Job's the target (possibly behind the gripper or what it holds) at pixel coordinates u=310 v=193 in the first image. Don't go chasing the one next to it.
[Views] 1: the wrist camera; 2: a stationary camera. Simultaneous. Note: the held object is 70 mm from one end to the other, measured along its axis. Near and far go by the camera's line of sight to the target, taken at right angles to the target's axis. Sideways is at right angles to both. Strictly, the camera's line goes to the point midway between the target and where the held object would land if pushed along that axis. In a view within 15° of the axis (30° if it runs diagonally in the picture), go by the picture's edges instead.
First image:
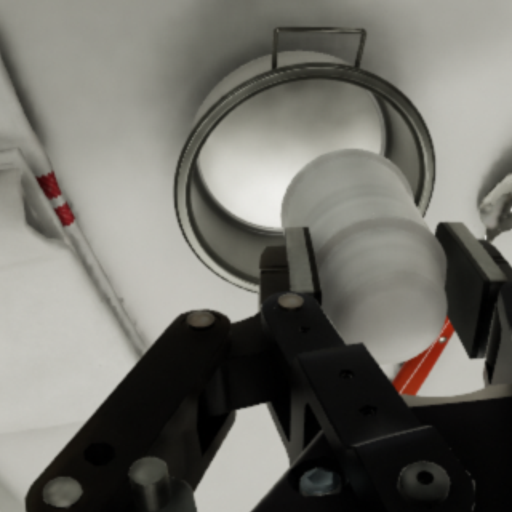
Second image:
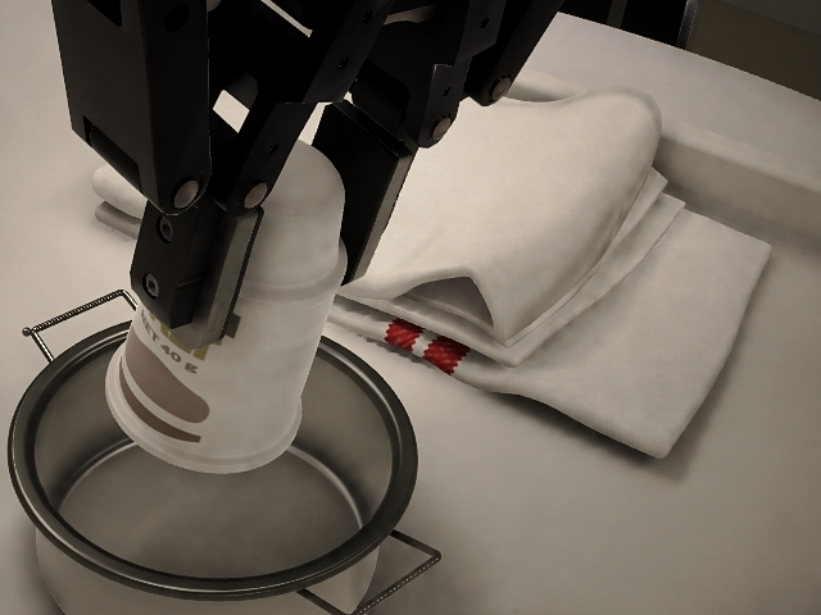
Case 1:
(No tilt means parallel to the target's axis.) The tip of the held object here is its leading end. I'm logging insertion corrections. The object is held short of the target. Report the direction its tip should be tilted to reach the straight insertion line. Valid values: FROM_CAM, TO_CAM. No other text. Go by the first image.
TO_CAM
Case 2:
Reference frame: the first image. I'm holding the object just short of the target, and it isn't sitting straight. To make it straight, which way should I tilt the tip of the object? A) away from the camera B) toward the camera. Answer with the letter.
B
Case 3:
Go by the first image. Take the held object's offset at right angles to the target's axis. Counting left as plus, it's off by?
-9 mm
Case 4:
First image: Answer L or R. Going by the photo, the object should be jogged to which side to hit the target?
L
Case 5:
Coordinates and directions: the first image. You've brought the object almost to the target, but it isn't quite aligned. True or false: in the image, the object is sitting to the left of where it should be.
False
